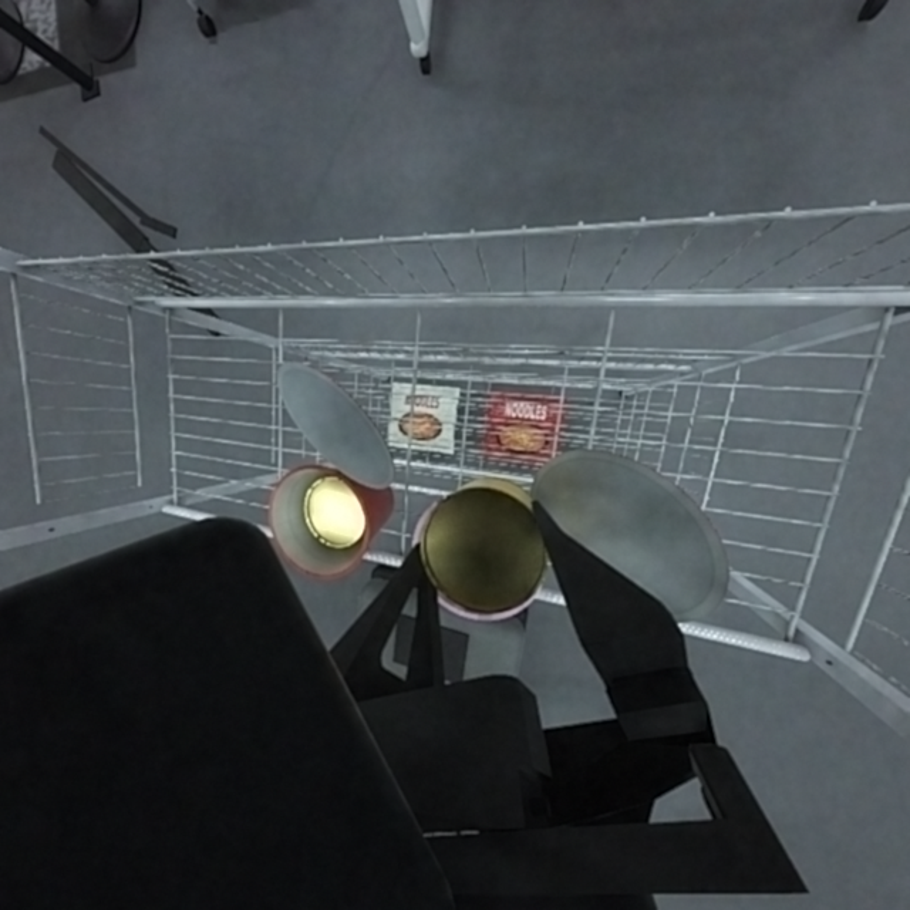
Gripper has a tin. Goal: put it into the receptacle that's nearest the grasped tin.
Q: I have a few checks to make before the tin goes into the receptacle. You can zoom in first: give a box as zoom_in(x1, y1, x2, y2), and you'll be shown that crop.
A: zoom_in(330, 300, 720, 690)
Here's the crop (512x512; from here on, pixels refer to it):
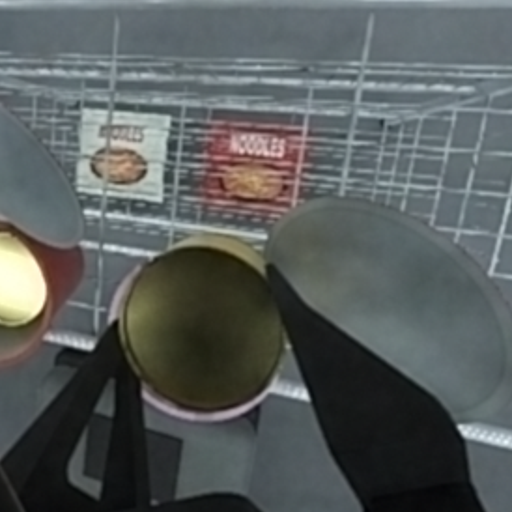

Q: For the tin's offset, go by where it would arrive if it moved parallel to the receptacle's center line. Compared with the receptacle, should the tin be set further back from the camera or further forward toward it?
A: Further back

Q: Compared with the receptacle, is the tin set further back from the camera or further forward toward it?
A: Further forward

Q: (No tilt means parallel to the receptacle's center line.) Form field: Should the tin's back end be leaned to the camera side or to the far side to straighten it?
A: The back end should be leaned 4° to the far side.

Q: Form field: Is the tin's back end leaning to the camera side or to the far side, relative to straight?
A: The back end leans 4° to the camera side.

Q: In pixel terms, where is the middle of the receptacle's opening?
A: (191, 336)

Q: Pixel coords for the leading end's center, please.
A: (212, 297)

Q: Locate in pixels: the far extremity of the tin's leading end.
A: (191, 356)

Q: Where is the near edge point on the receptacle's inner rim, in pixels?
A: (218, 262)

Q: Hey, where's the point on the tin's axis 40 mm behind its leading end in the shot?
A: (198, 329)

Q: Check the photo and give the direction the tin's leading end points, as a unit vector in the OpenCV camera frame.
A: [0.25, -0.05, 0.97]

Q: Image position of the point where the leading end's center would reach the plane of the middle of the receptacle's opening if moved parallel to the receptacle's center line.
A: (216, 286)

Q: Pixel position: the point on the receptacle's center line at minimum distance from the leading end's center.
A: (186, 351)

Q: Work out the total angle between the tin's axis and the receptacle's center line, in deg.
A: 4°
